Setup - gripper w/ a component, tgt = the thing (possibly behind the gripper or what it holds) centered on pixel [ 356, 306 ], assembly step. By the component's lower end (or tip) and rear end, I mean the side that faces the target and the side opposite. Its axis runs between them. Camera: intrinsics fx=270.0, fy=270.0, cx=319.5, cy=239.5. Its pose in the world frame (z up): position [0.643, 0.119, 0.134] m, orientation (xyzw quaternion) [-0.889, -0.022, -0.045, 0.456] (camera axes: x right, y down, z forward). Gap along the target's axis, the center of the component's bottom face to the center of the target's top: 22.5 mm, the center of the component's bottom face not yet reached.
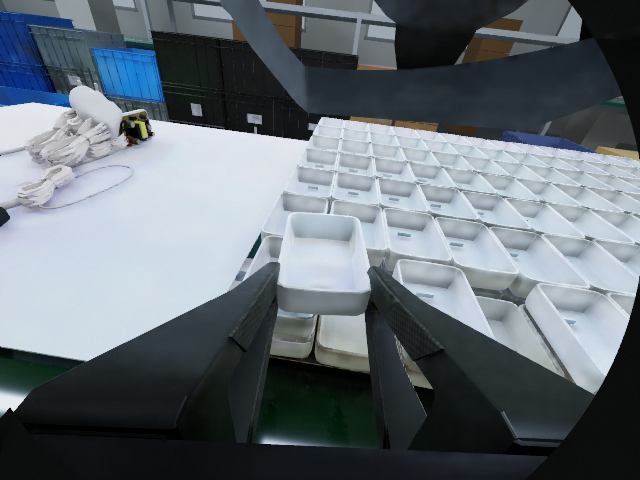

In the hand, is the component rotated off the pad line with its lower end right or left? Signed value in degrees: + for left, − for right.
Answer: +0.1

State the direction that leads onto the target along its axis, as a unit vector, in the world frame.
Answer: [0.00, 0.00, -1.00]

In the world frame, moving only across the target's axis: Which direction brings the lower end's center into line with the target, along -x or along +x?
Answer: +x

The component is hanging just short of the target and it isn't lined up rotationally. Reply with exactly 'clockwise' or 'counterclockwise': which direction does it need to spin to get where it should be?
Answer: clockwise

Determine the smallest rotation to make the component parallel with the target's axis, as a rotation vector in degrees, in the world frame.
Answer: [1, 1, 0]

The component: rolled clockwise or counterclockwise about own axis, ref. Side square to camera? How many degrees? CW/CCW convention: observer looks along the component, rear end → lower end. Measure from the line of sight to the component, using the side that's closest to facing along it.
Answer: counterclockwise, 3.9°

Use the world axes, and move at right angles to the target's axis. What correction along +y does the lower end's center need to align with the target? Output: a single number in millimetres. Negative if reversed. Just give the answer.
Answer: -0.2

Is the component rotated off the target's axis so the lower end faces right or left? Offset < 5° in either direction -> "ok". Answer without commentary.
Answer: ok

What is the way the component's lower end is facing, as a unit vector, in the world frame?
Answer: [0.02, -0.01, -1.00]

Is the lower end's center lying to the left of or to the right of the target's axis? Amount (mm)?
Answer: left, 21.4 mm

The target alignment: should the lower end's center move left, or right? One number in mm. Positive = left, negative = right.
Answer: -21.4

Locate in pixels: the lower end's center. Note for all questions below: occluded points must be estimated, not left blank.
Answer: (321, 273)

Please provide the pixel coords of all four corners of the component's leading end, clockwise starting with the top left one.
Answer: (292, 239), (350, 243), (361, 319), (279, 314)

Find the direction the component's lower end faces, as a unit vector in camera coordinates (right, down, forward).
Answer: [-0.08, 0.82, 0.57]

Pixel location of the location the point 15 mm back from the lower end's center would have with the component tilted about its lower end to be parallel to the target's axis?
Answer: (324, 249)

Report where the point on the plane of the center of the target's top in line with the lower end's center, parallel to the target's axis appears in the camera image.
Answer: (317, 303)

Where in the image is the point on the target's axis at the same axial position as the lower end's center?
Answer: (364, 276)
